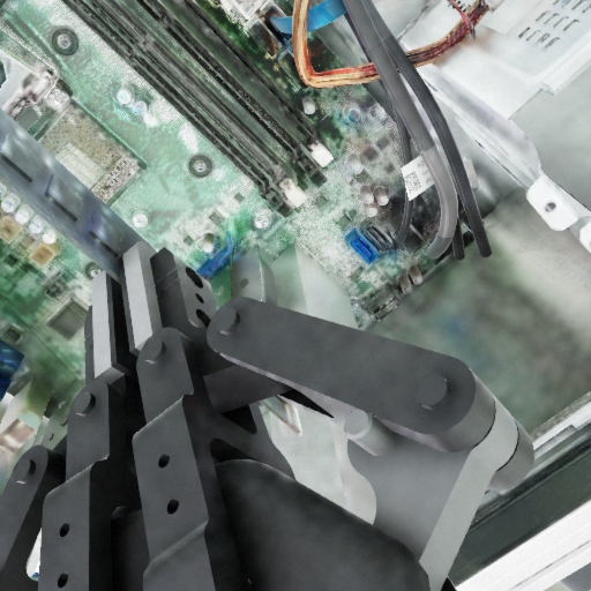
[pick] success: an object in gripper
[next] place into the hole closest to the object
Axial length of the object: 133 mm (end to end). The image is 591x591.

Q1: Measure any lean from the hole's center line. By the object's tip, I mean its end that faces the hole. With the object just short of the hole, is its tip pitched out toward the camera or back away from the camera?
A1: Back away from the camera
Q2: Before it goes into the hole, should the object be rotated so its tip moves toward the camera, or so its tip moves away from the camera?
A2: It should be rotated so its tip moves toward the camera.
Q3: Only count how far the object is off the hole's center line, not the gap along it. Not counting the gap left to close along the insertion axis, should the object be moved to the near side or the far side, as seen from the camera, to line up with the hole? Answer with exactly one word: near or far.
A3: far
